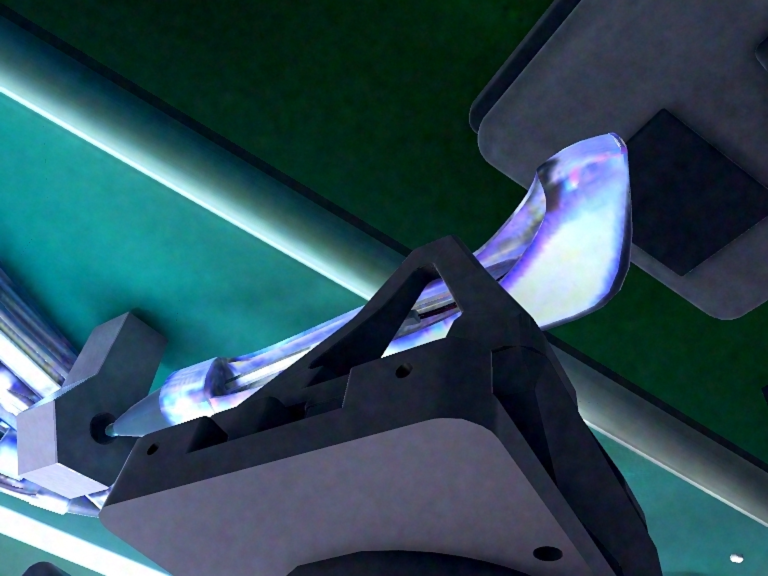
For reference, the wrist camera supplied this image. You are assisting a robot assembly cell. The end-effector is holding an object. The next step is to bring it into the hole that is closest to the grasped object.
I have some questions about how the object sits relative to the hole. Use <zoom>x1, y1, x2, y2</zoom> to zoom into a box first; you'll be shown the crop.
<zoom>70, 400, 170, 500</zoom>
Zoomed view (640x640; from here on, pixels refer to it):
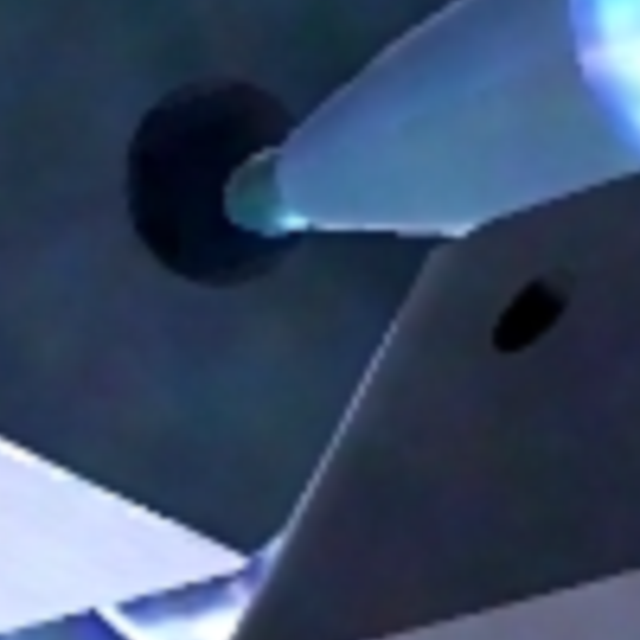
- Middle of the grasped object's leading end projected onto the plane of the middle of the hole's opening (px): (232,207)
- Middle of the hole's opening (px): (222,181)
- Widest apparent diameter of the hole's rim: 210 px
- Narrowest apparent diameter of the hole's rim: 188 px
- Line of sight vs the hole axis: 35°
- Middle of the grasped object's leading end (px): (243,204)
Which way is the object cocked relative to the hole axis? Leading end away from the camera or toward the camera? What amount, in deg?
Toward, 8°
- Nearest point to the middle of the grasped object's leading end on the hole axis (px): (233,177)
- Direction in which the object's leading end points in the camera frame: [-0.87, 0.36, 0.33]
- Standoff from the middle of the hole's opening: 1.0 mm
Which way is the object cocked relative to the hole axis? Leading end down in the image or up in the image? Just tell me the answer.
Down
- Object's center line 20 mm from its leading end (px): (520,95)
